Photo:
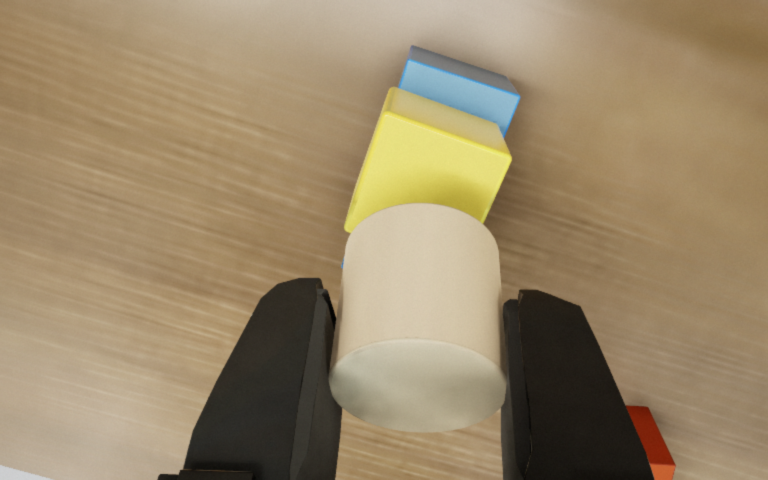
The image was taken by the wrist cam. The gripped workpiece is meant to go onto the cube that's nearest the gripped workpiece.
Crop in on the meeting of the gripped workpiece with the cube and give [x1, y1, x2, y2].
[220, 0, 650, 430]
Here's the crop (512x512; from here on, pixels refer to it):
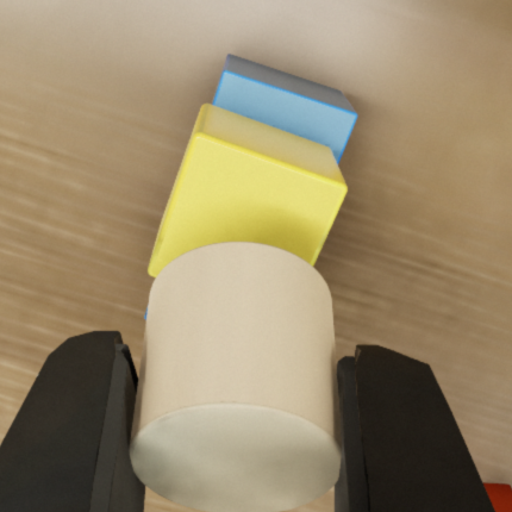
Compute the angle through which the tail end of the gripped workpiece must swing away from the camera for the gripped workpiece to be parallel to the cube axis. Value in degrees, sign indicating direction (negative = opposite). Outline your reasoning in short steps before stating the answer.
Leading end at (239, 305)
20 mm back along its center line: (236, 406)
If it were straight, that would be at (238, 365)
The difference has a component of 46.9 px away from the camera
At about 5.96 px/mm, that's 46.9 / 5.96 = 7.9 mm
Its tail end leans asin(7.9 / 20) = 23° that way, so its leading end points toward the camera
So: -23
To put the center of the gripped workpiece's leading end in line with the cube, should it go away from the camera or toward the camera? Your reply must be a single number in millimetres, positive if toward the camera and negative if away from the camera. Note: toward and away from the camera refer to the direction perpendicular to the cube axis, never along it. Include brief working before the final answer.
Leading end at (239, 305), cube at (244, 232)
Gap along the axis ≈ 17.2 mm
Pushed straight on, it lands at (240, 265)
Its miss has a component of 33.4 px away from the camera
Scale that way ≈ 5.05 px/mm
Offset = 33.4 / 5.05 = 6.6 mm
So: 6.6
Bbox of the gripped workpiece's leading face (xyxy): [149, 239, 331, 359]
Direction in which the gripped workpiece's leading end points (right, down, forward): [0.07, -0.73, 0.68]
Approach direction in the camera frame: [0.07, -0.40, 0.91]
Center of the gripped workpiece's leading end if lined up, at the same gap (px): (243, 268)
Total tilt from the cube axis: 23 degrees
